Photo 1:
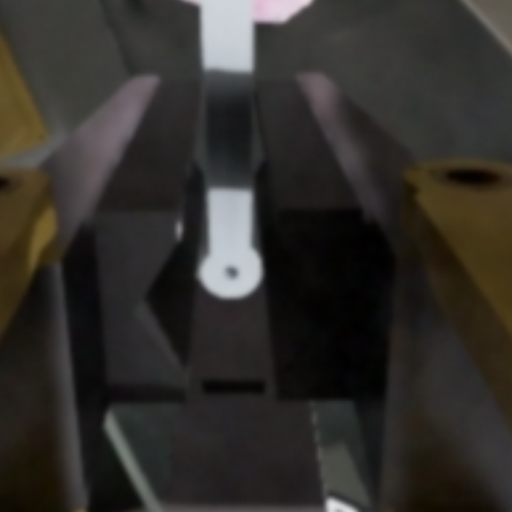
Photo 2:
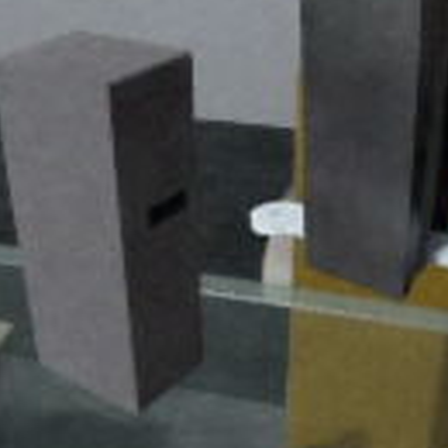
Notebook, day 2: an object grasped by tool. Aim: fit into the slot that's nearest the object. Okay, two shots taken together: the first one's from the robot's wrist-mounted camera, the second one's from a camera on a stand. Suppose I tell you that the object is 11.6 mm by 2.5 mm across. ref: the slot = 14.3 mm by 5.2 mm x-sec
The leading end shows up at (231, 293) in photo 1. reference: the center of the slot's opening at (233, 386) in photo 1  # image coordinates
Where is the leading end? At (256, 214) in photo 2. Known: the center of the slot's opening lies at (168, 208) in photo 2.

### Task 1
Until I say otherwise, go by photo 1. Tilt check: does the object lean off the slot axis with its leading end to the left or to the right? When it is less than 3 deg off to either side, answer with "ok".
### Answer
ok
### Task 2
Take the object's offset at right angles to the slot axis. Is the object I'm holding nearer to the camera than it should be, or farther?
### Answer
It's nearer than it should be.
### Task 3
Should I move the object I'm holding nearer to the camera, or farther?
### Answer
I should move it farther.
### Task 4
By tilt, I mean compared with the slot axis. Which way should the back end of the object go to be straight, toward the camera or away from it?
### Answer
Away from the camera, by 8°.
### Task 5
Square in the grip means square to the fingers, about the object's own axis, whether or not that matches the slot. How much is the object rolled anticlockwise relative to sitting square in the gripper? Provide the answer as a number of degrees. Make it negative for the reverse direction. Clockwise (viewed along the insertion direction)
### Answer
0
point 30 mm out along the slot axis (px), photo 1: (232, 263)
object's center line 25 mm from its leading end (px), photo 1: (229, 182)
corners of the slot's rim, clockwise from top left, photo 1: (201, 380), (265, 380), (265, 394), (200, 393)
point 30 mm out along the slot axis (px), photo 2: (269, 243)
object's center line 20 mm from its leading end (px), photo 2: (333, 227)
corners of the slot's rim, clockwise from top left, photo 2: (148, 210), (186, 188), (187, 206), (149, 229)
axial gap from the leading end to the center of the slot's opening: 26 mm
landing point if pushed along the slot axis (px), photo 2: (167, 184)
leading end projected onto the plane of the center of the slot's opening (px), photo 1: (232, 403)
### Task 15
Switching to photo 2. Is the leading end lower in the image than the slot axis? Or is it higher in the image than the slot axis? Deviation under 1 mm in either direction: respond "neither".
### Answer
higher
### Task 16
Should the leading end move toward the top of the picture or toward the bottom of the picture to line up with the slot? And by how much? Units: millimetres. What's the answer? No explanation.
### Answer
5 mm down
